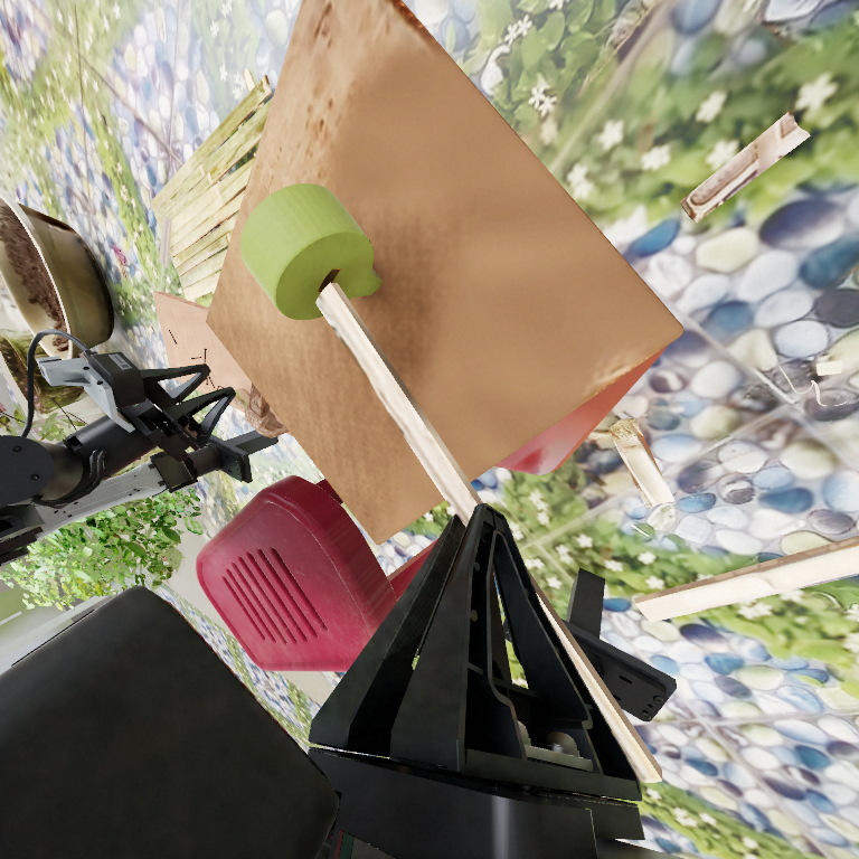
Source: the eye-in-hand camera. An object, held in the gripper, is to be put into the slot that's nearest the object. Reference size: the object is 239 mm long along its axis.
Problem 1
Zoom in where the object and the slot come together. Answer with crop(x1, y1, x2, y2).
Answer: crop(260, 240, 380, 360)
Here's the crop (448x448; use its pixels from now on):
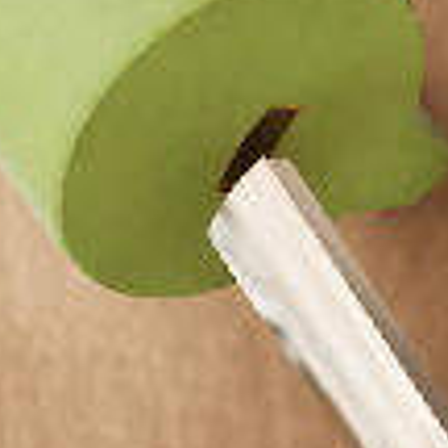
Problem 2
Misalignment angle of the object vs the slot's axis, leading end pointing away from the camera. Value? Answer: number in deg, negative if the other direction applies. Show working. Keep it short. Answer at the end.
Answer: If it were straight, the object would be seen about 59° from end-on
It's seen about 60° from end-on
Its rear end leans 60 - 59 = 1° away from the camera, so its leading end points toward the camera
So: -1
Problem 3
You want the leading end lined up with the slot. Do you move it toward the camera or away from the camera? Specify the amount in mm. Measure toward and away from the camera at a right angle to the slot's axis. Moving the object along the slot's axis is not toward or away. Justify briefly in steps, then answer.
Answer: Leading end at (243, 198), slot at (254, 151)
Gap along the axis ≈ 6.0 mm
Pushed straight in, it lands at (213, 157)
Its miss has a component of 19.9 px toward the camera
Scale that way ≈ 5.14 px/mm
Offset = 19.9 / 5.14 = 3.9 mm
So: 3.9 mm away
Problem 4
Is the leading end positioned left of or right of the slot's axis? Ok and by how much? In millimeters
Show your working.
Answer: Leading end at (243, 198), slot at (254, 151)
Gap along the axis ≈ 6.0 mm
Pushed straight in, it lands at (213, 157)
Its miss has a component of 36.1 px left
Scale that way ≈ 8.43 px/mm
Offset = 36.1 / 8.43 = 4.3 mm
So: 4.3 mm left
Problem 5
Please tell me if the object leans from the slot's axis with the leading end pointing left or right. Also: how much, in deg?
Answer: 3° right
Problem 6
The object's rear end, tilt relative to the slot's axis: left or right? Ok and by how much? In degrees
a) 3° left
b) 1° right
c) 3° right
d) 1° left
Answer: a
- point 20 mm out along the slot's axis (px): (352, 282)
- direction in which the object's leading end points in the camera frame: [-0.55, -0.83, 0.04]
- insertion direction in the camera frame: [-0.60, -0.80, 0.05]
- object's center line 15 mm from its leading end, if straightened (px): (319, 299)
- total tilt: 3°
